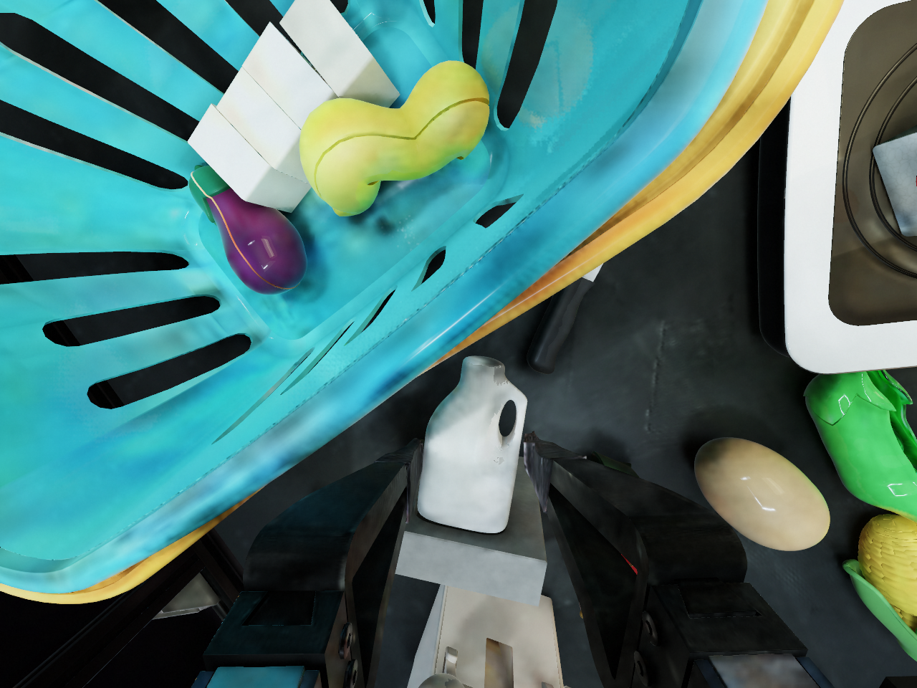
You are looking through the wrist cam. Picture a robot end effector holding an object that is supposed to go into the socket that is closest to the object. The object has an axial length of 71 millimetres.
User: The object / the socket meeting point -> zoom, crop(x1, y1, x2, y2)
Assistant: crop(280, 368, 600, 688)
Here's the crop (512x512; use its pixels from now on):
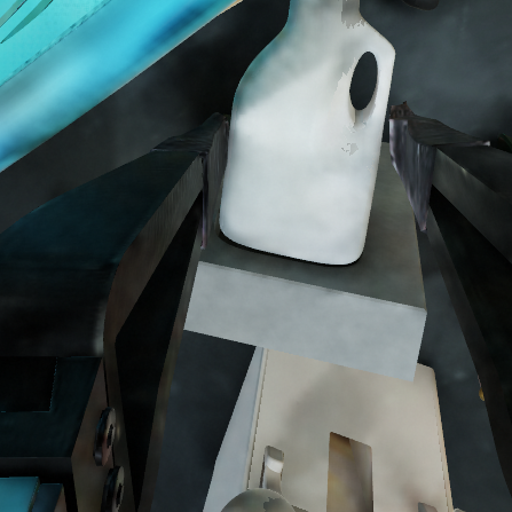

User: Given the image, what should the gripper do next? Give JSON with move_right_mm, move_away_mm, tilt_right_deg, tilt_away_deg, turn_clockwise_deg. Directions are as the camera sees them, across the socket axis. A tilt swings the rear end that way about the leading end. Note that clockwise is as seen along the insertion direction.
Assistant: {"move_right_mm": -0.5, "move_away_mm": 3.6, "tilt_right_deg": -1, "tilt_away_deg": -3, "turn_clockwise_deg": 0}
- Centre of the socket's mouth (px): (291, 219)
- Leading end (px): (292, 224)
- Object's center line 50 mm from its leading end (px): (315, 63)
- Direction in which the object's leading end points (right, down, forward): [-0.13, 0.98, 0.18]
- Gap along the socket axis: 1 mm
